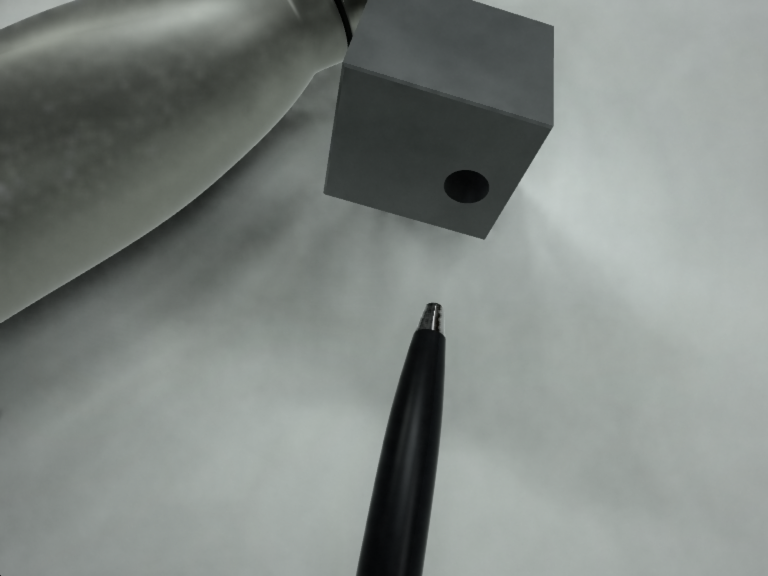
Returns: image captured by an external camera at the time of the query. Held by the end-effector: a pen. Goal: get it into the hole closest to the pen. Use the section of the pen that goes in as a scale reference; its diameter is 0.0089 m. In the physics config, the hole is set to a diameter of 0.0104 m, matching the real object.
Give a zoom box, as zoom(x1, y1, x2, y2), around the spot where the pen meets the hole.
zoom(180, 40, 600, 460)
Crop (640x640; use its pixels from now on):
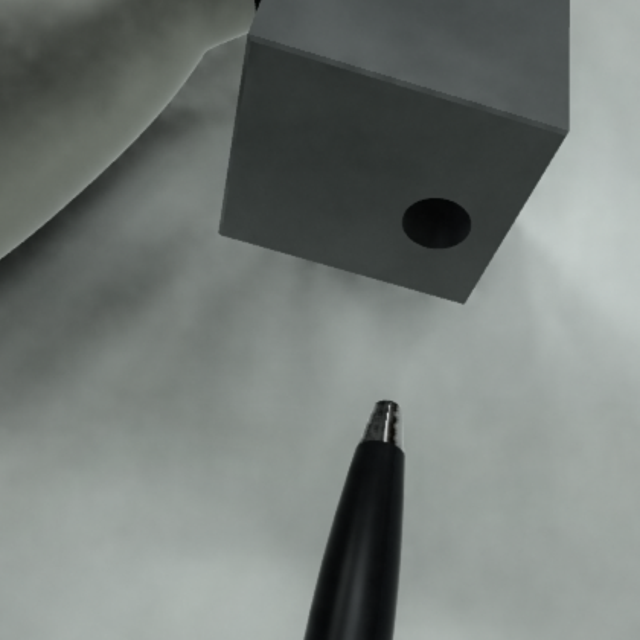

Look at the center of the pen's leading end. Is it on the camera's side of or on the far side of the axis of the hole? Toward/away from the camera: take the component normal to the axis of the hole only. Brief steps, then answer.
Leading end at [388, 405], hole at [436, 224]
Gap along the axis ≈ 36.1 mm
Pushed straight in, it lands at [420, 201]
Its miss has a component of 20.5 px towards the camera
Scale that way ≈ 5.01 px/mm
Offset = 20.5 / 5.01 = 4.1 mm
Answer: camera's side

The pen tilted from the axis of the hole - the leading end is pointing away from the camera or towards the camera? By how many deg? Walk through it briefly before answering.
If it were straight, the pen would be seen about 57° from end-on
It's seen about 56° from end-on
Its back end leans 57 - 56 = 1° towards the camera, so its leading end points away from the camera
Answer: away, 1 degree
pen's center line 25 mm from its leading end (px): [354, 604]
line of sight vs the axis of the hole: 44 degrees
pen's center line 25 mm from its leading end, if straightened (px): [356, 606]
